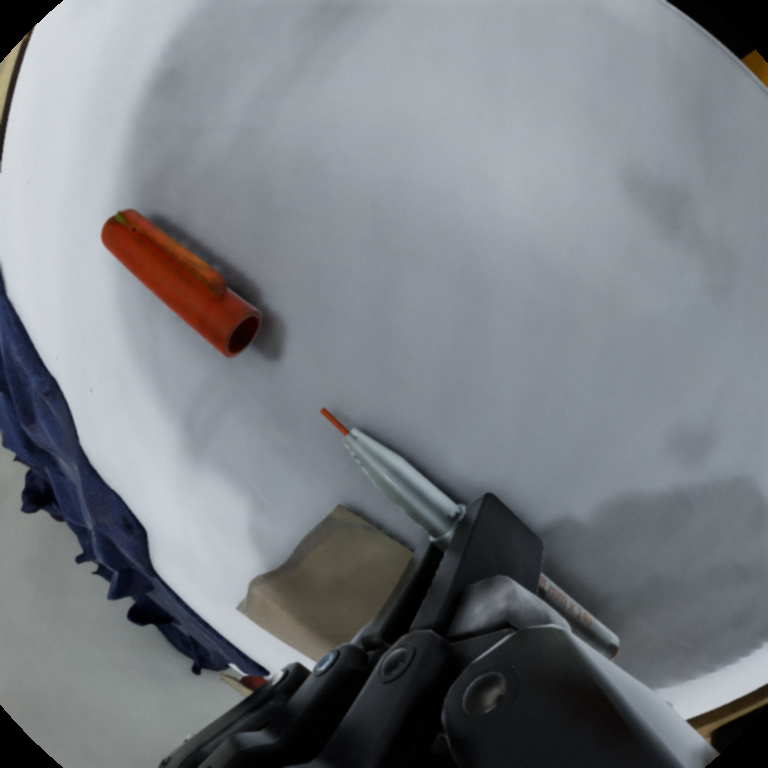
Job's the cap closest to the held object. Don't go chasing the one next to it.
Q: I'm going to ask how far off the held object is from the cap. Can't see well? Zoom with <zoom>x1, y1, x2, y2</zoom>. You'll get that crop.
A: <zoom>170, 220, 500, 550</zoom>
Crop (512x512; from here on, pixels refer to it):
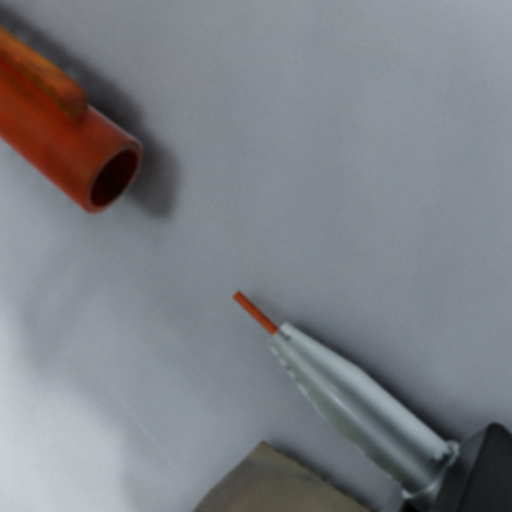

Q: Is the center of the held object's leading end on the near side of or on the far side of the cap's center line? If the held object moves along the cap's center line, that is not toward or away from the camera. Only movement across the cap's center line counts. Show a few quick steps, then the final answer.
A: Leading end at (235, 294), cap at (114, 178)
Gap along the axis ≈ 22.7 mm
Pushed straight in, it lands at (119, 204)
Its miss has a component of 20.3 px to the far side
Scale that way ≈ 2.87 px/mm
Offset = 20.3 / 2.87 = 7.1 mm
=> far side

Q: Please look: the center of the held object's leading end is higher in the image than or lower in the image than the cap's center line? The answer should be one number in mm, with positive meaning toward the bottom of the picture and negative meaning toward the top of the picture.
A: 2.5

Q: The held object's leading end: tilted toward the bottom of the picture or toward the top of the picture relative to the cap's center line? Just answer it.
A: up
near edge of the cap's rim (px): (102, 168)
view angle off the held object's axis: 81°
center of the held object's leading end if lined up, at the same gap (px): (239, 274)
